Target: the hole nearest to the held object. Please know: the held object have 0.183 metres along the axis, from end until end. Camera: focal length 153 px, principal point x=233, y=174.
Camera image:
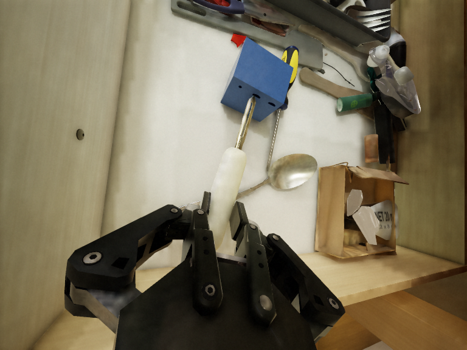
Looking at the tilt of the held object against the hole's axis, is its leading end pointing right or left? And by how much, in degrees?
Right, 1°

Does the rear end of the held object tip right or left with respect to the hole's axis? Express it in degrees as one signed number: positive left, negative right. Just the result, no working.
1

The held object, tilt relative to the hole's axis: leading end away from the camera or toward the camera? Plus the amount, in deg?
Toward, 1°

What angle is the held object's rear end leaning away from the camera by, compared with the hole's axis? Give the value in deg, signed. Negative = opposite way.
1

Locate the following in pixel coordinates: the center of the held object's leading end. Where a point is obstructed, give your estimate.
x=254, y=95

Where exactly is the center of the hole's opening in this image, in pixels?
x=256, y=95

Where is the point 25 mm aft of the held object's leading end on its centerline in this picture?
x=248, y=114

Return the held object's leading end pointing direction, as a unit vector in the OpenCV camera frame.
[0.30, -0.95, 0.13]

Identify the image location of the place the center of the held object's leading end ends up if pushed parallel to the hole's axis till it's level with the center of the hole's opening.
x=254, y=94

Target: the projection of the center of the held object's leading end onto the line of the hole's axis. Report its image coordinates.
x=256, y=97
